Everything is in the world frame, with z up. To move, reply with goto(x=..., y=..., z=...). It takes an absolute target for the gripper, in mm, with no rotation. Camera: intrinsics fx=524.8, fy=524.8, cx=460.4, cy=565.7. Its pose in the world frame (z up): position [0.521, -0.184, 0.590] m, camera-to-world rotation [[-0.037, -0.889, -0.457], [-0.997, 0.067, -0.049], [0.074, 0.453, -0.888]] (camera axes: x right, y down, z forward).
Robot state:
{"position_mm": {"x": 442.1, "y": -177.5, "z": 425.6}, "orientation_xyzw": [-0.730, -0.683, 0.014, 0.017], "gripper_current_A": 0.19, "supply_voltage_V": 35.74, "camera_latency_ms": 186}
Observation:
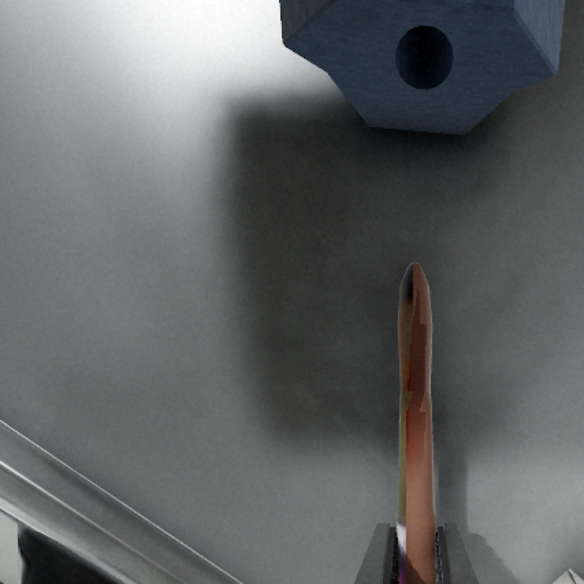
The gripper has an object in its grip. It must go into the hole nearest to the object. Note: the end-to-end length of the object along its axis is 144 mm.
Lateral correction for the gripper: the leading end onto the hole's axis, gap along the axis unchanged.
goto(x=441.9, y=-179.4, z=437.2)

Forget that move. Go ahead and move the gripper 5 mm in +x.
goto(x=447.1, y=-177.5, z=425.6)
